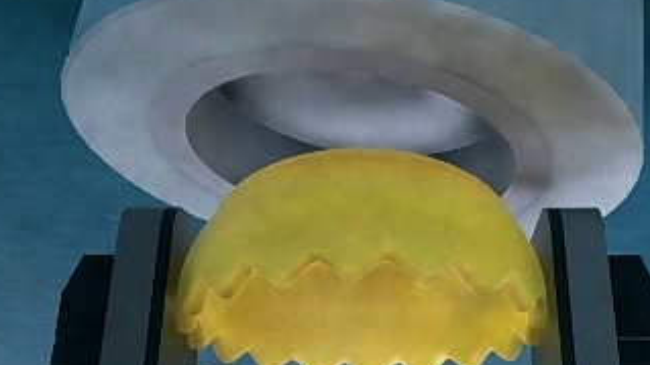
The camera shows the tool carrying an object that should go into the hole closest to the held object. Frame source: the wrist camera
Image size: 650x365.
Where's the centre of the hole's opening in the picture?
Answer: (350, 158)
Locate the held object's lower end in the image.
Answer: (364, 190)
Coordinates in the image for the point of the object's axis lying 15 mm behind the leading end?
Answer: (363, 296)
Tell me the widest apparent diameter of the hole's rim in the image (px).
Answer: 334
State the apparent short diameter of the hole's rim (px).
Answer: 148
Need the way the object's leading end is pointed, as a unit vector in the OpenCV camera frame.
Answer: [0.00, -0.91, 0.42]
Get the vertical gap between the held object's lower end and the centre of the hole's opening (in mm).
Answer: 5.9
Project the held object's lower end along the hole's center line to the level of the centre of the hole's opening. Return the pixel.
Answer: (369, 152)
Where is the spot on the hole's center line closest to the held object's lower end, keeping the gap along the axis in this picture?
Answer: (345, 196)
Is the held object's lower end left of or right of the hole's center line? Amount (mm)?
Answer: 2.5 mm right
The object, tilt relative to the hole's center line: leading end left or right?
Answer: Left
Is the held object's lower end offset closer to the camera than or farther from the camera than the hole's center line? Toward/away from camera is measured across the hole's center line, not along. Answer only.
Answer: Closer
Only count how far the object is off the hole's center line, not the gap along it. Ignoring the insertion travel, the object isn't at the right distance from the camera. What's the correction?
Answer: Move it farther from the camera.
